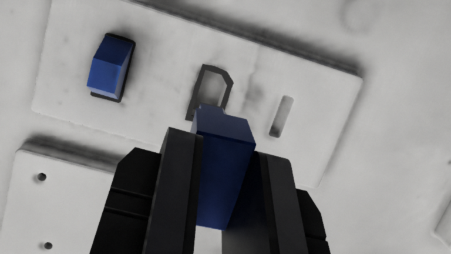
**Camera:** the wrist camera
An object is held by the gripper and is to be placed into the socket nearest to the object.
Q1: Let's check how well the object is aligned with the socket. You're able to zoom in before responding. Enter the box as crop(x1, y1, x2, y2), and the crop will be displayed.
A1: crop(120, 30, 320, 230)
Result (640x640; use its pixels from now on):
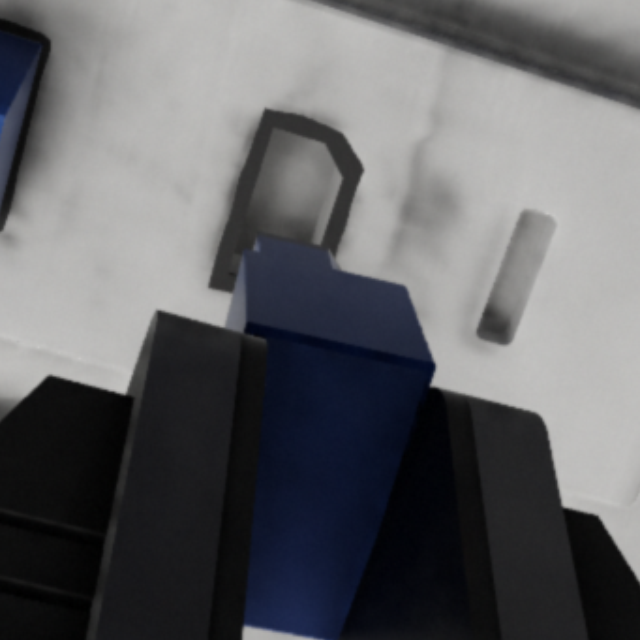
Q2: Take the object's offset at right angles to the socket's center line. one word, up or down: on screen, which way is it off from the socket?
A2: up
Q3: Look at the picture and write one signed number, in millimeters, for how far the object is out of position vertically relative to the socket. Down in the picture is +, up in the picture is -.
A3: -1.7 mm
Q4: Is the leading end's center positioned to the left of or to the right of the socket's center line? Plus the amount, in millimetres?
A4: Left, 2.4 mm
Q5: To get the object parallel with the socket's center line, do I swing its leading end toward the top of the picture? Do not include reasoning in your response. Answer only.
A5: No
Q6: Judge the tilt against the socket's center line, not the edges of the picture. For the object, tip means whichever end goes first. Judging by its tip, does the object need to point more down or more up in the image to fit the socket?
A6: down
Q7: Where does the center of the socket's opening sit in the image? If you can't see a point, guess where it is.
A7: (289, 213)
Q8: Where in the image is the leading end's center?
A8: (285, 343)
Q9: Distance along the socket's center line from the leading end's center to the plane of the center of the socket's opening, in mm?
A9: Unclear from nearly end-on: probably 42 to 58 mm. A look from the side would help.
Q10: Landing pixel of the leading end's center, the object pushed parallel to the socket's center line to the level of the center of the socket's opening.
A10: (268, 199)
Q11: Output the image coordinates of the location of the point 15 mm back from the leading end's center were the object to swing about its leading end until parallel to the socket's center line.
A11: (293, 415)
